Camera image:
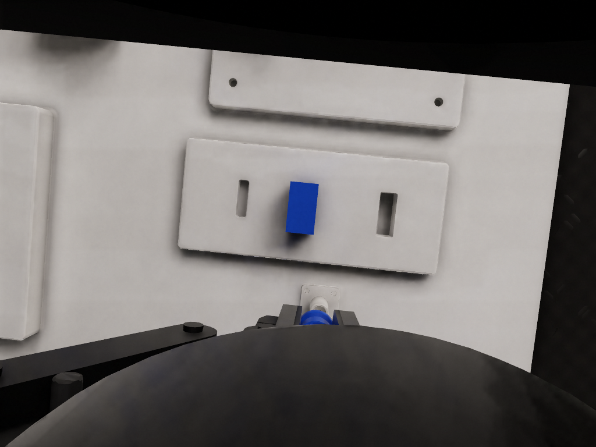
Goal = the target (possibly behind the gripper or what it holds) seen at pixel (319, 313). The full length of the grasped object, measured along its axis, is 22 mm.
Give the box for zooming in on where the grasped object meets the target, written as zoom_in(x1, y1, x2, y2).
zoom_in(260, 250, 360, 350)
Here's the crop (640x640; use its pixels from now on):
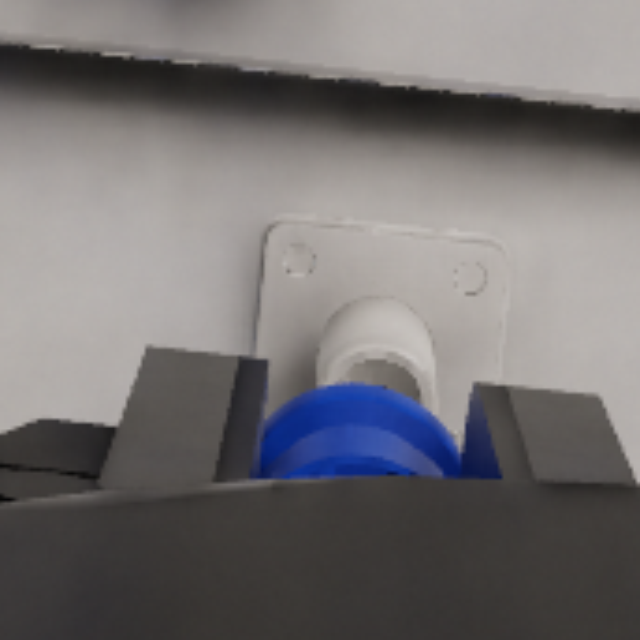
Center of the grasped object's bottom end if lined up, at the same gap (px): (379, 548)
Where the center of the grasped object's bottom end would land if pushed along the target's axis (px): (353, 364)
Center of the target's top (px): (377, 405)
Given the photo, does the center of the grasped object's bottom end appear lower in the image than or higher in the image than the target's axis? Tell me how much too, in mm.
Higher, 3 mm
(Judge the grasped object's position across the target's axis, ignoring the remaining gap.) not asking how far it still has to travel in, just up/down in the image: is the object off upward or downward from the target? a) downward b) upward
b
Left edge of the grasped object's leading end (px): (232, 498)
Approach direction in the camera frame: [0.04, -0.06, 1.00]
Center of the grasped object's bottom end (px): (352, 499)
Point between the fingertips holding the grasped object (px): (351, 591)
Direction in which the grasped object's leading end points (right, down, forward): [0.03, -0.06, 1.00]
